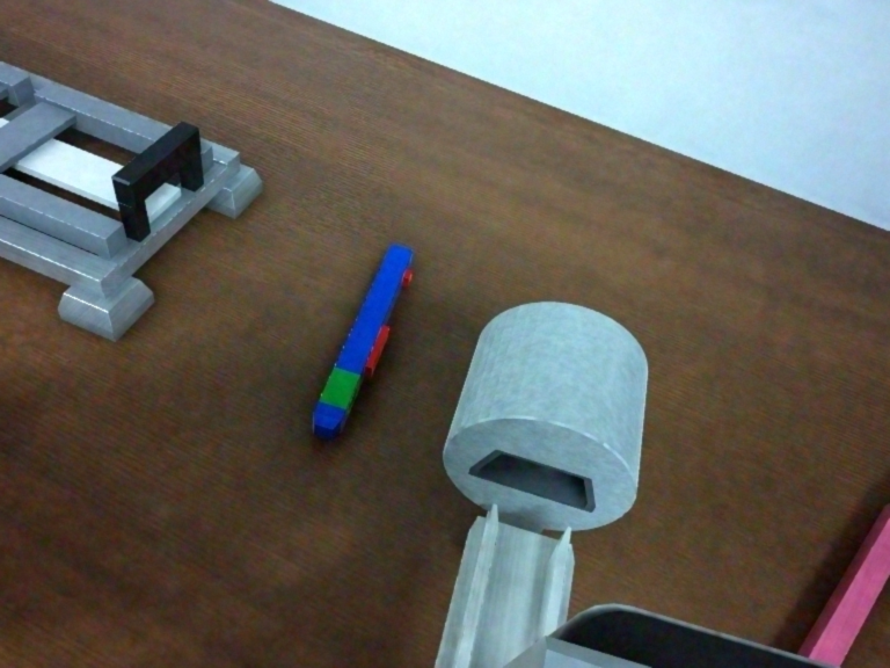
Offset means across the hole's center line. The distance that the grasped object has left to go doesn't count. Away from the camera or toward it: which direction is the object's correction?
Toward the camera.
